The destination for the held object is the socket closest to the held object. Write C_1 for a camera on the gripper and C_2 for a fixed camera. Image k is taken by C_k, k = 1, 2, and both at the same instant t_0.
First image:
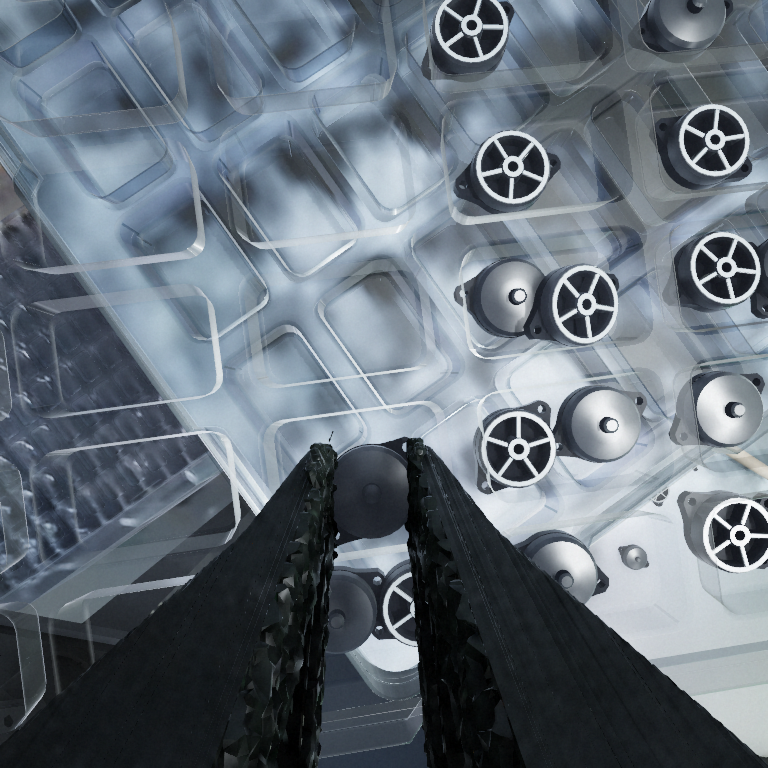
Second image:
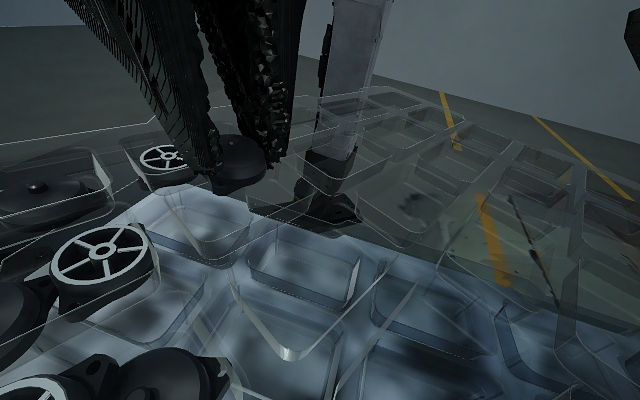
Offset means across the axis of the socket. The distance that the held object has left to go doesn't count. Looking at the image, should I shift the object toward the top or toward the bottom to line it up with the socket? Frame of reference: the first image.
Shift it toward the top of the image.
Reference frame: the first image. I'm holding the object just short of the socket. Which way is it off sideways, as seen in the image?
Right.
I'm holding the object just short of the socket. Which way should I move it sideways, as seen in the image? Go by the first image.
Left.
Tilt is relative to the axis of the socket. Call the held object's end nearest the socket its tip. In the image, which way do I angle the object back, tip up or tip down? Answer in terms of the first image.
Tip up
